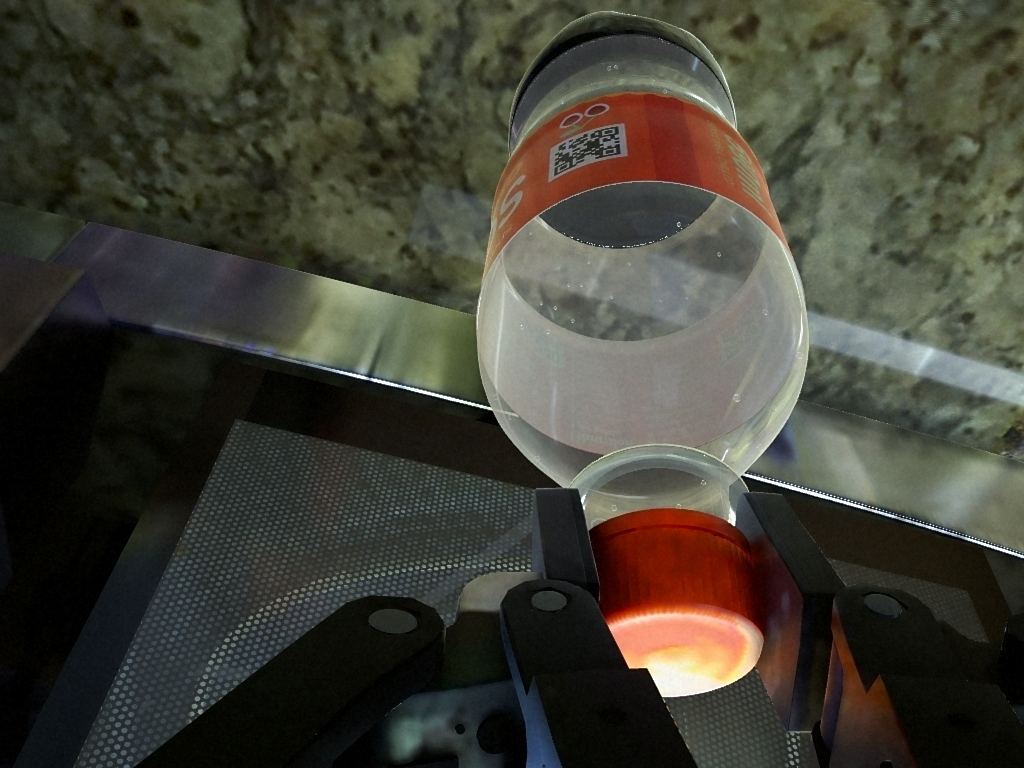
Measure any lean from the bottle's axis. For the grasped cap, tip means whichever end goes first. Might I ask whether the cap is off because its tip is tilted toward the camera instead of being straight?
Yes
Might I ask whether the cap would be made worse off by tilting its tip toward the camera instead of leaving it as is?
Yes
